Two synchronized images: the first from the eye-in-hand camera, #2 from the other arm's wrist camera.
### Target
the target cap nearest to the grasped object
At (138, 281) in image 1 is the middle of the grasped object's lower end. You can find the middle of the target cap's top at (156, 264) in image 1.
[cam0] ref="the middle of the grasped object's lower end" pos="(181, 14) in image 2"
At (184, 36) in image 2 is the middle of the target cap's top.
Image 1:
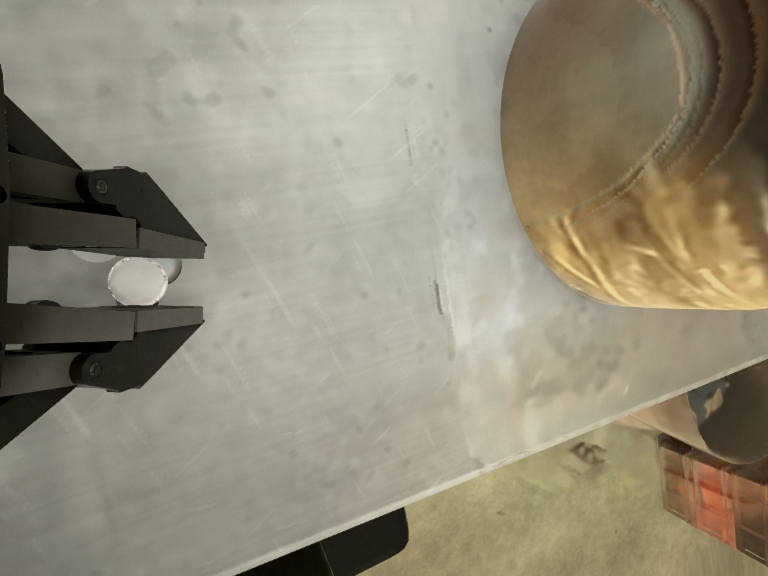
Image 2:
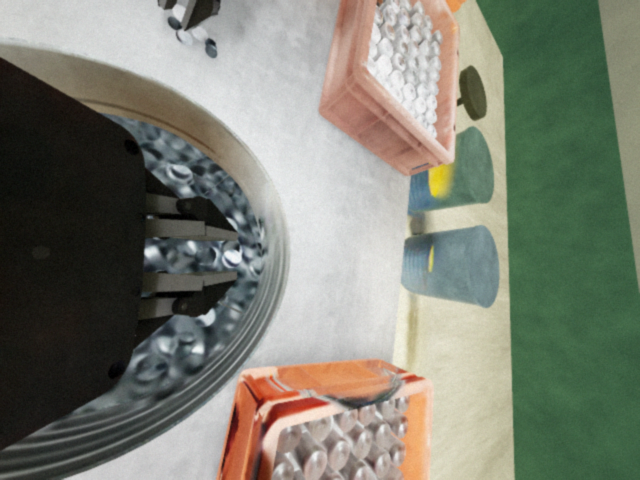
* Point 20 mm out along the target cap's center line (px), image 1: (150, 264)
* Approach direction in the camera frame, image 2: [-0.58, 0.08, 0.81]
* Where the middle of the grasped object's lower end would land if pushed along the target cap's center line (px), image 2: (181, 30)
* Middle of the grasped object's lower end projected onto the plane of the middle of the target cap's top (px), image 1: (147, 278)

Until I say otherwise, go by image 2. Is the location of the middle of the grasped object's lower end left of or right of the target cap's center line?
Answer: Left

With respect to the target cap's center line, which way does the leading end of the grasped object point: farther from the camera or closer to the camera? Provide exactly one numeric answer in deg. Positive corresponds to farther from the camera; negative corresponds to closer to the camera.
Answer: 6

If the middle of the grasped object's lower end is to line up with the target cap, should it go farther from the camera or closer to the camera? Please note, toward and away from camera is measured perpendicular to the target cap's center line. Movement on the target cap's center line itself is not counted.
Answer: Closer

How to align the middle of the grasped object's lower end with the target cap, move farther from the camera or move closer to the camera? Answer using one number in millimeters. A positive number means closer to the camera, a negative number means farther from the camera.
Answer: 5.9

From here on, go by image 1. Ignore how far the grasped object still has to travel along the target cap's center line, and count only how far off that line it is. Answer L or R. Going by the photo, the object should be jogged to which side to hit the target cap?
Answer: R

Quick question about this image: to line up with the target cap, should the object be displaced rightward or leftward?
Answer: It should be displaced rightward.
